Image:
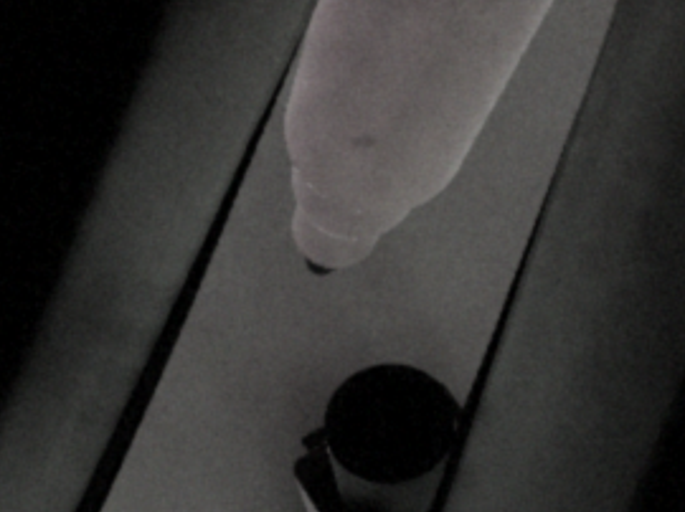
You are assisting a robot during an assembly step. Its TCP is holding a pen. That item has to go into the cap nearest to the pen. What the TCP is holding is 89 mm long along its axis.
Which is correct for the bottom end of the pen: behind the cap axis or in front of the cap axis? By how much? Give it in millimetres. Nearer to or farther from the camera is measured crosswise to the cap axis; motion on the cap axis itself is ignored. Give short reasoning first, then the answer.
Lower end at (320, 263), cap at (388, 421)
Gap along the axis ≈ 18.0 mm
Pushed straight in, it lands at (349, 379)
Its miss has a component of 49.7 px away from the viewer
Scale that way ≈ 12.88 px/mm
Offset = 49.7 / 12.88 = 3.9 mm
Final answer: behind, 3.9 mm
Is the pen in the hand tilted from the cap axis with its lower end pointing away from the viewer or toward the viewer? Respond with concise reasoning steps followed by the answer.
Lower end at (320, 263)
20 mm back along its center line: (381, 115)
If it were straight, that would be at (274, 78)
The difference has a component of 52.3 px toward the viewer
At about 16.64 px/mm, that's 52.3 / 16.64 = 3.1 mm
Its top leans asin(3.1 / 20) = 9° that way, so its lower end points away from the viewer
Final answer: away
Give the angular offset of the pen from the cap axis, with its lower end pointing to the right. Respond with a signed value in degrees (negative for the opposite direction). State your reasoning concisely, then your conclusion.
Lower end at (320, 263)
20 mm back along its center line: (381, 115)
If it were straight, that would be at (274, 78)
The difference has a component of 95.7 px to the right
At about 20.45 px/mm, that's 95.7 / 20.45 = 4.7 mm
Its top leans asin(4.7 / 20) = 14° that way, so its lower end points to the left
Final answer: -14
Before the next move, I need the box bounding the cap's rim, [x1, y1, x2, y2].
[336, 374, 441, 470]
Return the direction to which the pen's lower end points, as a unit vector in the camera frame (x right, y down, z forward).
[0.00, 0.31, 0.95]
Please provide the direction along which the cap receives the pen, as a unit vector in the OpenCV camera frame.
[0.26, 0.41, 0.87]
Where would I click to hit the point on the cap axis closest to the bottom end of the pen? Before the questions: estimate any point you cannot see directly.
(366, 310)
